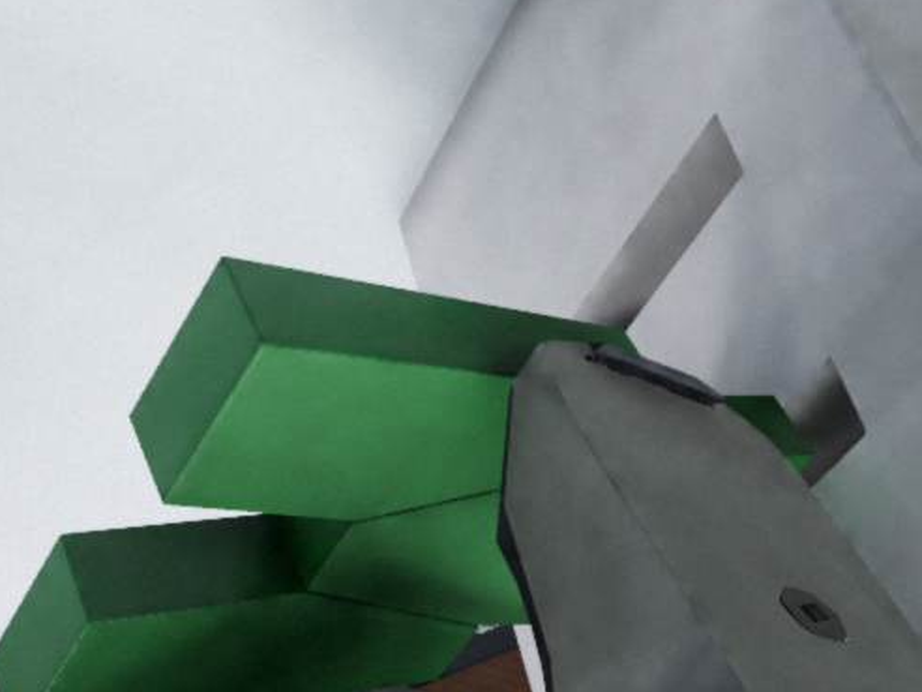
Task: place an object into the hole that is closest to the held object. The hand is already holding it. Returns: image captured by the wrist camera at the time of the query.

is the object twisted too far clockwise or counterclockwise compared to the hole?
counterclockwise
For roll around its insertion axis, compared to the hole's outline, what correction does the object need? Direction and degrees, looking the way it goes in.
Clockwise 8°
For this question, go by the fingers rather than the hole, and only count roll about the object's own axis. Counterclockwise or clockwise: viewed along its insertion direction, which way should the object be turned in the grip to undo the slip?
It should be turned clockwise in the grip.
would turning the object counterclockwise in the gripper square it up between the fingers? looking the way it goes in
no
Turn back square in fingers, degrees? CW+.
+9°
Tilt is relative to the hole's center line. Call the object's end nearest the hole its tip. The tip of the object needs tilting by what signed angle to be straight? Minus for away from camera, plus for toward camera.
+13°
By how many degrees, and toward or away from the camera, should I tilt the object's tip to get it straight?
13 degrees, toward the camera.
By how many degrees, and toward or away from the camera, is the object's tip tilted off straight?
13 degrees, away from the camera.
